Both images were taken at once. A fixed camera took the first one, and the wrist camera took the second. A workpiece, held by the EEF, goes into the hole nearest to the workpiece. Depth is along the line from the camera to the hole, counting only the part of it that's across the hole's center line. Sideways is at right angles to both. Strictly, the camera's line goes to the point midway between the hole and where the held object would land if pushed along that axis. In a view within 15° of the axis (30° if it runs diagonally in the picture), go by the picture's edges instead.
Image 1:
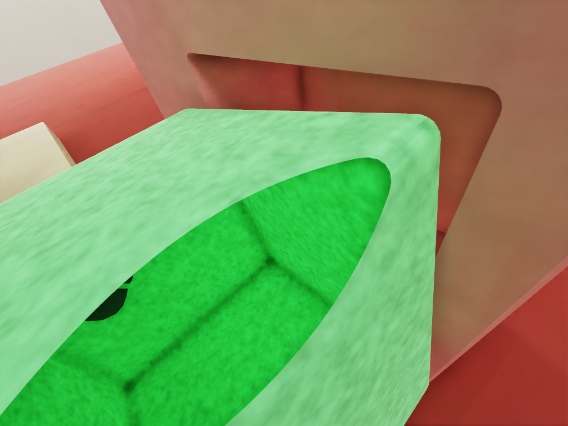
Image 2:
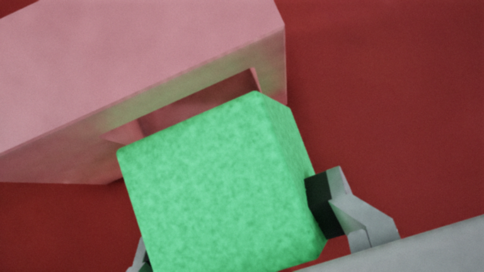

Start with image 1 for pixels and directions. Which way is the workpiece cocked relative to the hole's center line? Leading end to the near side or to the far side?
near side
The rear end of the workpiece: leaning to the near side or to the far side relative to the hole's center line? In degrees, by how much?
3 degrees to the far side
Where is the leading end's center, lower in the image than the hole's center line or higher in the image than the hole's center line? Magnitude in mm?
6 mm lower
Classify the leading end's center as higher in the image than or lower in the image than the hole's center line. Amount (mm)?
6 mm lower
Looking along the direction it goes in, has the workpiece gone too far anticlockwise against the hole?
Yes
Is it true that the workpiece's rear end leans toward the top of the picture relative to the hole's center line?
yes
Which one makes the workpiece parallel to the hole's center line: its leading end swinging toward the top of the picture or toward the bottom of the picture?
up
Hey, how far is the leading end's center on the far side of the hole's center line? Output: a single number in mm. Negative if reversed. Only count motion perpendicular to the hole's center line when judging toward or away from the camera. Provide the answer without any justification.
0
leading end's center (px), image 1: (302, 233)
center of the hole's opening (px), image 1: (301, 199)
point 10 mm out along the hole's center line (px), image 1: (270, 227)
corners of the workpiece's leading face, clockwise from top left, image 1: (190, 105), (451, 105), (432, 381), (272, 258)
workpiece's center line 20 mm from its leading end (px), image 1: (229, 297)
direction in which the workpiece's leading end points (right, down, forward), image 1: [0.73, -0.59, 0.36]
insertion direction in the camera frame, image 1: [0.69, -0.61, 0.40]
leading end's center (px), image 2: (211, 125)
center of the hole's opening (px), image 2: (193, 116)
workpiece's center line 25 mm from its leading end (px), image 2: (231, 184)
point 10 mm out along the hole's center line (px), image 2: (202, 139)
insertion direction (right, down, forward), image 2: [-0.39, -0.91, 0.15]
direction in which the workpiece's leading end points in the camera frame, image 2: [-0.34, -0.93, 0.14]
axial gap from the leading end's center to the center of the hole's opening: 6 mm
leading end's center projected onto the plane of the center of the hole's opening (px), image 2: (205, 112)
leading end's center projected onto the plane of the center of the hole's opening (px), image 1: (318, 217)
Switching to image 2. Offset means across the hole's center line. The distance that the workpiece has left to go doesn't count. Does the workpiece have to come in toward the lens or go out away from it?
in
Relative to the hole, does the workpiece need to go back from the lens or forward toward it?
Forward toward the lens, 2 mm.
